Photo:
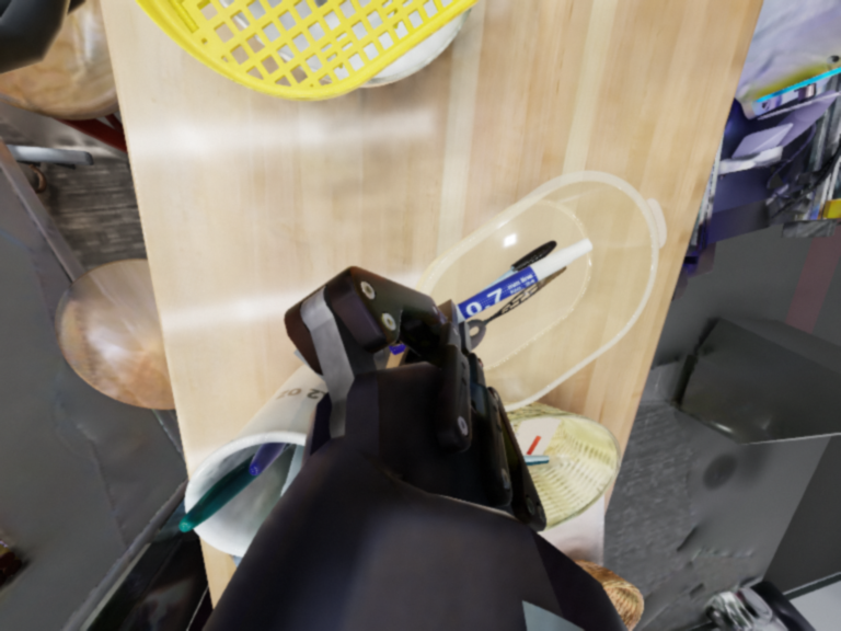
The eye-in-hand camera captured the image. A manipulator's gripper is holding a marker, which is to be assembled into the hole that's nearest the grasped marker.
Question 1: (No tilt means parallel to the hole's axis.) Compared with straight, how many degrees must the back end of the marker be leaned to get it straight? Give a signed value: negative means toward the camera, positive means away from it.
-4°

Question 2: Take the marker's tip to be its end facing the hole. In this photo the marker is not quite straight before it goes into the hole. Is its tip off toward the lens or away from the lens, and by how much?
Toward the lens, 4°

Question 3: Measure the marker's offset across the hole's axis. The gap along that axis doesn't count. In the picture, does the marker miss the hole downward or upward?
It misses downward in the picture.

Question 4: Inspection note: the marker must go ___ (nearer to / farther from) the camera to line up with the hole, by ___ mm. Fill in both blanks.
Farther from, 6 mm

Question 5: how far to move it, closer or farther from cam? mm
farther, 6 mm

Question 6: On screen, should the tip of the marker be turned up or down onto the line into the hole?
up
